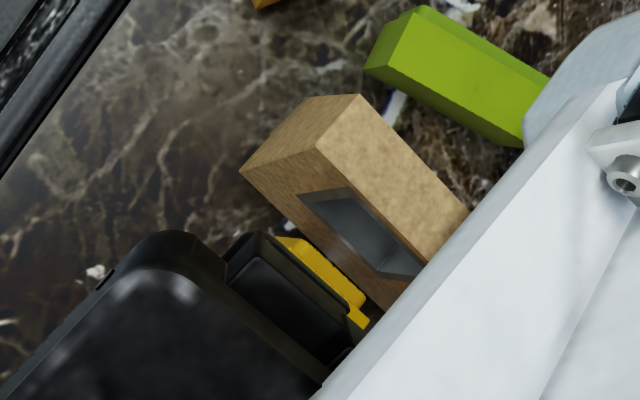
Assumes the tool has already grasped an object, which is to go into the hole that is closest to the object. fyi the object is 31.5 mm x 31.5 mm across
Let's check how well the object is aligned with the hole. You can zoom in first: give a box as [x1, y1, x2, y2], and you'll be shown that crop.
[190, 90, 500, 400]
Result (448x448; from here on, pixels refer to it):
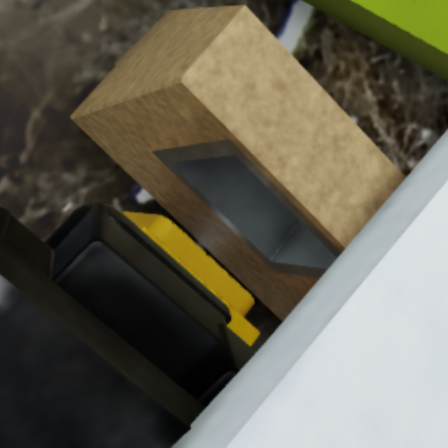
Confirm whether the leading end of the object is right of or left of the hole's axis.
left
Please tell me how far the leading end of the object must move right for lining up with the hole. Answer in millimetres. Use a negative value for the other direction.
6
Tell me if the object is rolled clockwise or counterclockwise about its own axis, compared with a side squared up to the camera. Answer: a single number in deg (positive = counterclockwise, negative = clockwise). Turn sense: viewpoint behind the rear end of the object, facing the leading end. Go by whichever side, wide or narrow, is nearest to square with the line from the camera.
-21
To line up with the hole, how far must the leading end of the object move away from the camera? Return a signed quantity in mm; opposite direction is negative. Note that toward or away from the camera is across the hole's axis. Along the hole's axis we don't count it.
-4
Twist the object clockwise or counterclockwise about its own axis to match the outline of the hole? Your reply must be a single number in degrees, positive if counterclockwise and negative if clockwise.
1
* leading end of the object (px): [187, 254]
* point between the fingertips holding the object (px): [126, 331]
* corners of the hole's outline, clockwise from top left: [169, 162], [234, 155], [350, 271], [270, 261]
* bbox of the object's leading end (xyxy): [119, 209, 261, 303]
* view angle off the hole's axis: 73 degrees
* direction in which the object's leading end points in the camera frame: [0.61, -0.74, 0.28]
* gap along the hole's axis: 14 mm
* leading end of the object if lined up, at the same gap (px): [211, 268]
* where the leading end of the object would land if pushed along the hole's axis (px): [229, 201]
